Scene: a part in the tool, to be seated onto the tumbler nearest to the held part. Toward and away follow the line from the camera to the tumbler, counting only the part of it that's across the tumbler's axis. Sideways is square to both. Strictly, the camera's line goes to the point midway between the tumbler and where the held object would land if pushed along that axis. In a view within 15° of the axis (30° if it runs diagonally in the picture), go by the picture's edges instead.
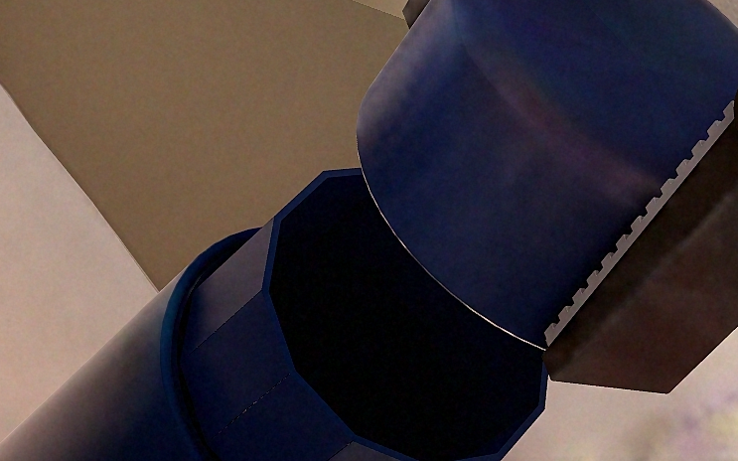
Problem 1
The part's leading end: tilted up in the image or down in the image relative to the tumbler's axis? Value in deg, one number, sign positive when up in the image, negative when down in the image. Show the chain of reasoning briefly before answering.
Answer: Leading end at [531, 209]
30 mm back along its center line: [629, 83]
If it were straight, that would be at [637, 123]
The difference has a component of 36.0 px up in the image
At about 6.42 px/mm, that's 36.0 / 6.42 = 5.6 mm
Its tail end leans asin(5.6 / 30) = 11° that way, so its leading end points down in the image
Answer: -11
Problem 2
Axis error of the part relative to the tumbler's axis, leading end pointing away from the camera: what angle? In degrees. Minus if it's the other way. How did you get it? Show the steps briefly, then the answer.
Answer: If it were straight, the part would be seen about 45° from end-on
It's seen about 57° from end-on
Its tail end leans 57 - 45 = 12° away from the camera, so its leading end points towards the camera
Answer: -12
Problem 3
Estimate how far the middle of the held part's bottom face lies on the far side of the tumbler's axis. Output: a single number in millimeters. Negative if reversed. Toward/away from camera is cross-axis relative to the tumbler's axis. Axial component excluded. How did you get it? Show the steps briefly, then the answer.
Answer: Leading end at [531, 209], tumbler at [411, 314]
Gap along the axis ≈ 43.1 mm
Pushed straight on, it lands at [396, 319]
Its miss has a component of 14.6 px towards the camera
Scale that way ≈ 4.3 px/mm
Offset = 14.6 / 4.3 = 3.4 mm
Answer: -3.4
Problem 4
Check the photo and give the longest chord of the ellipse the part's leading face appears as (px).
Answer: 406
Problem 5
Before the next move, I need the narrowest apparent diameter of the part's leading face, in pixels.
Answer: 224
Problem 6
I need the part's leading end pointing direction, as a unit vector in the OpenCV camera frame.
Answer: [-0.49, 0.67, 0.56]
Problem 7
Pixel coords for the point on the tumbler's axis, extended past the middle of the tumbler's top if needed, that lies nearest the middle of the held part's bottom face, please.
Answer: [546, 204]
